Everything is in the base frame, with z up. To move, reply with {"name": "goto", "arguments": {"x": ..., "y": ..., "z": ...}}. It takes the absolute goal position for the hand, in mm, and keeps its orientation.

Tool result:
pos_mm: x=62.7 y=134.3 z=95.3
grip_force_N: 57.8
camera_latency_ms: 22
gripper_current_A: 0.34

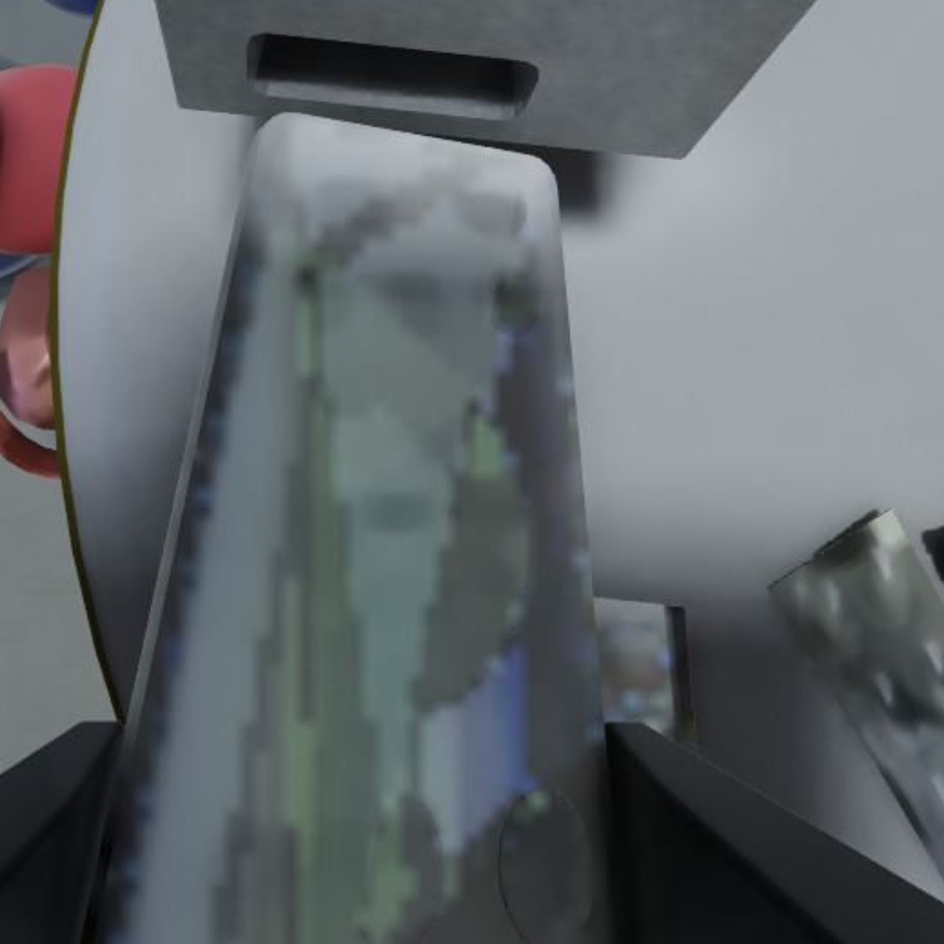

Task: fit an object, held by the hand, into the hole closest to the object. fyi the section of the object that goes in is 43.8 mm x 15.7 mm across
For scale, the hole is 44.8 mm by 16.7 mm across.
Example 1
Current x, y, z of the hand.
x=62.7 y=134.3 z=95.3
